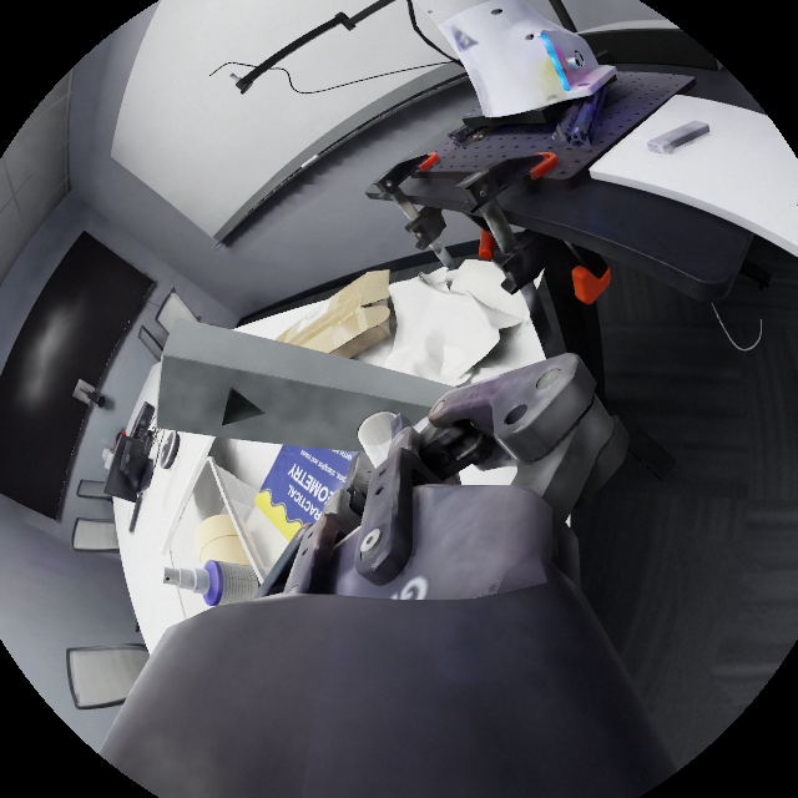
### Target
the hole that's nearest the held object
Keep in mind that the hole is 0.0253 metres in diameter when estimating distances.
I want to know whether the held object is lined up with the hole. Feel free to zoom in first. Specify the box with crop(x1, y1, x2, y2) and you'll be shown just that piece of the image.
crop(320, 380, 450, 510)
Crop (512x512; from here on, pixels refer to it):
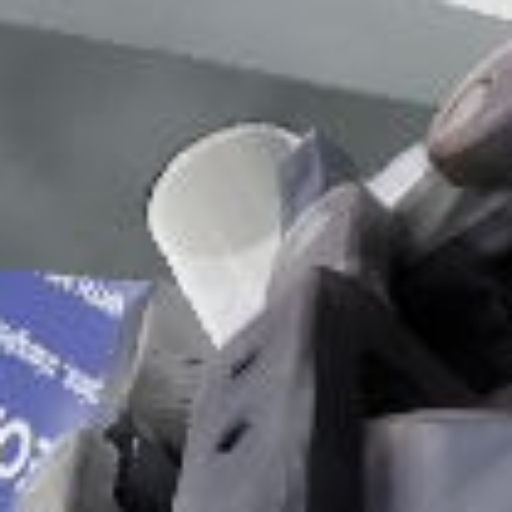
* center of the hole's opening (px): x=230, y=192
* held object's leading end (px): x=233, y=196
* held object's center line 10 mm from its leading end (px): x=260, y=243
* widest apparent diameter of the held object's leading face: 176 px
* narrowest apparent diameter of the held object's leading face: 124 px
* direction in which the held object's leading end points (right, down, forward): [-0.40, -0.55, 0.74]
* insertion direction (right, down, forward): [-0.41, -0.60, 0.69]
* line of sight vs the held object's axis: 45 degrees
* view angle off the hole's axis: 49 degrees
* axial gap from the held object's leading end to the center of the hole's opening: 2.9 mm
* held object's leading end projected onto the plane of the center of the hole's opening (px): x=225, y=181
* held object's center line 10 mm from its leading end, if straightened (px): x=261, y=246
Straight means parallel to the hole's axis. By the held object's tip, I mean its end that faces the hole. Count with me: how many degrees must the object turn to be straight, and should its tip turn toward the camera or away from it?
4 degrees, toward the camera.
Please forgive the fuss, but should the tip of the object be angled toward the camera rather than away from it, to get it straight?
Yes
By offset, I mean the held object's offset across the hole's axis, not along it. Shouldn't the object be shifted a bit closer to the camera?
No
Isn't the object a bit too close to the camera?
Yes
